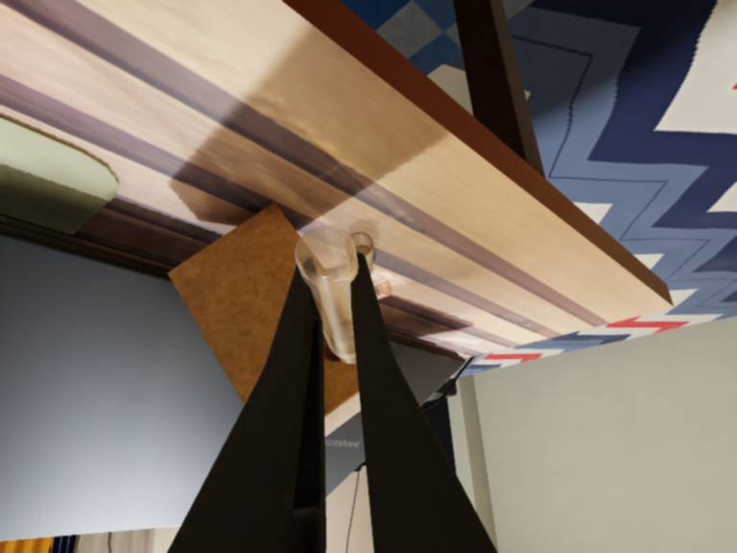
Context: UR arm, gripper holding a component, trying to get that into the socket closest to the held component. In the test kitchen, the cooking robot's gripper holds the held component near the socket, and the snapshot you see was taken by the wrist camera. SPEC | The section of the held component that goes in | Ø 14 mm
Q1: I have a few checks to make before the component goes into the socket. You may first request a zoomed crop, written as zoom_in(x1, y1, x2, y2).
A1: zoom_in(270, 260, 430, 420)
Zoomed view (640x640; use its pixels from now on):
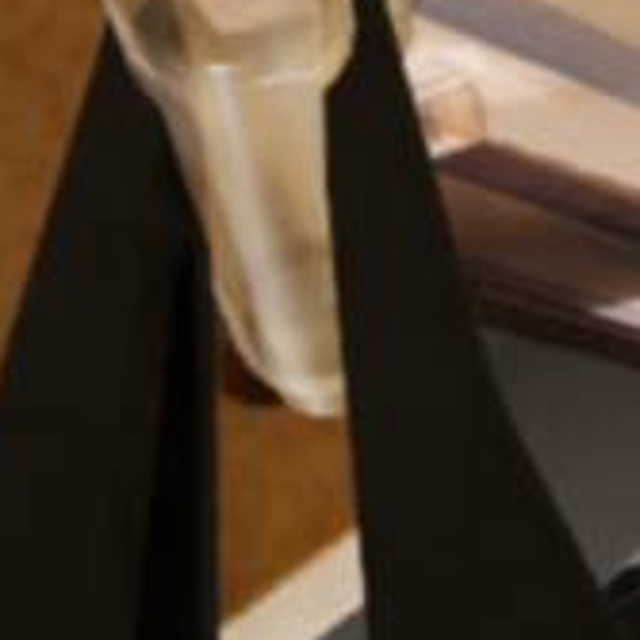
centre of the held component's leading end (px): [327, 358]
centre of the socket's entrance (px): [269, 328]
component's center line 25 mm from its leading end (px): [300, 249]
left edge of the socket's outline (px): [192, 331]
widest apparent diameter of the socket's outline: 161 px
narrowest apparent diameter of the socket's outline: 150 px
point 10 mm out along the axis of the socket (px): [249, 298]
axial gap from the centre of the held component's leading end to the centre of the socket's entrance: 9 mm
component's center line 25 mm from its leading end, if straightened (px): [276, 276]
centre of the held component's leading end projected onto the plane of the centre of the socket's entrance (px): [343, 384]
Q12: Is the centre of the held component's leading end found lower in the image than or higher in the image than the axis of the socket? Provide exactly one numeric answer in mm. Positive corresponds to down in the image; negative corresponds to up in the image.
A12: 5
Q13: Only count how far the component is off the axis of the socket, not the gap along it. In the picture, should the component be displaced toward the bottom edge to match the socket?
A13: No
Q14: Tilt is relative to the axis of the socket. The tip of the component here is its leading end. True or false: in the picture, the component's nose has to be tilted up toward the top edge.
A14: True
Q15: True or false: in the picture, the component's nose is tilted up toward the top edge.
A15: False
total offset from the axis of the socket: 9 mm
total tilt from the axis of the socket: 6.4°
